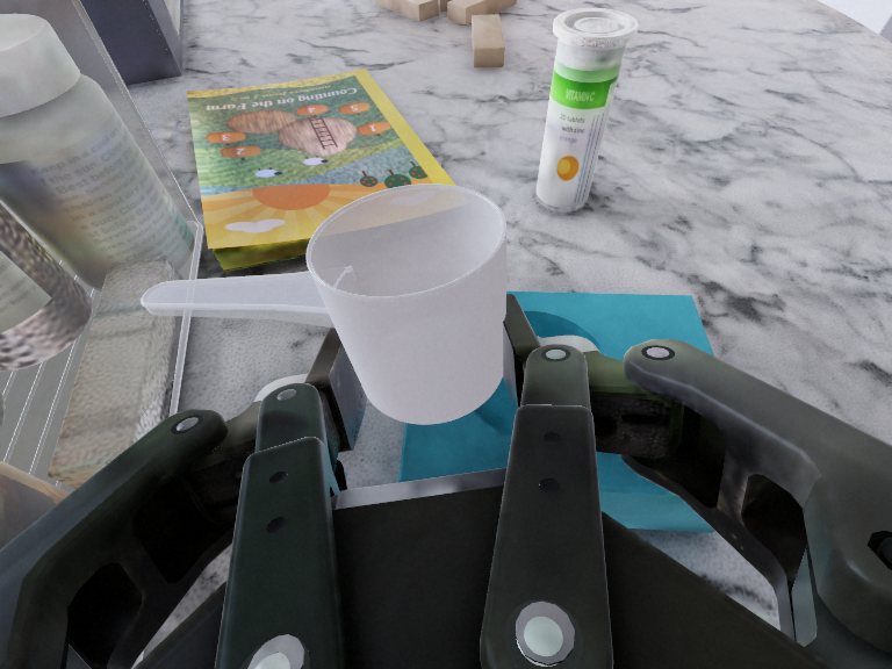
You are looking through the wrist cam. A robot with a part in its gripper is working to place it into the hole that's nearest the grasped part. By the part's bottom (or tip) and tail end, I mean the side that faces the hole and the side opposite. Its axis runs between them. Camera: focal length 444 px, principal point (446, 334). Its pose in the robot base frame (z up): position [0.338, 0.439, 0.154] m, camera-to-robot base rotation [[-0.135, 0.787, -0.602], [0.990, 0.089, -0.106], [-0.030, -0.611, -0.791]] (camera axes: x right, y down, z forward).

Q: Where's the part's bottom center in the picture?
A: (433, 365)
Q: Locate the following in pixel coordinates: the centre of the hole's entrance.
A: (533, 369)
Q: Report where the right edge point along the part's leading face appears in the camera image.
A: (505, 366)
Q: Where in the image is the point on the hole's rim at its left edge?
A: (456, 363)
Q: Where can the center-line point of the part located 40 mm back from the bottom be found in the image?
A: (410, 259)
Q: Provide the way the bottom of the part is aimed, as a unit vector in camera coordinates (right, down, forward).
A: [0.12, 0.69, 0.71]
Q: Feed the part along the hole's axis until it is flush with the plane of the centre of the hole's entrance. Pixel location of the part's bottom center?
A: (434, 376)
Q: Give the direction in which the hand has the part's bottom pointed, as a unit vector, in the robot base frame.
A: [0.10, 0.10, -0.99]
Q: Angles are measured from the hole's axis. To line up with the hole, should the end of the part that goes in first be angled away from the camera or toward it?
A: away
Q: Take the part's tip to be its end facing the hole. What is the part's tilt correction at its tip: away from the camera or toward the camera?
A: The tip needs 6° away from the camera.
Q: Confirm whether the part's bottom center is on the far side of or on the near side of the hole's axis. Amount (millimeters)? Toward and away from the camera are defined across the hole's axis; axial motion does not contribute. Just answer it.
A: Near side, 5.6 mm
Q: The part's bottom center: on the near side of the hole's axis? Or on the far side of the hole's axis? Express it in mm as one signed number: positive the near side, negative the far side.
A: 5.6
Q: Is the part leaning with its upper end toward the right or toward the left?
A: Its upper end is leaning toward the left.
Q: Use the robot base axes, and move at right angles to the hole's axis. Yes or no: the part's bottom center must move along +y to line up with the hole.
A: Yes
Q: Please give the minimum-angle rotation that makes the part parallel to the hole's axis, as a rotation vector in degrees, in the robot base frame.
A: [-6, 6, 0]
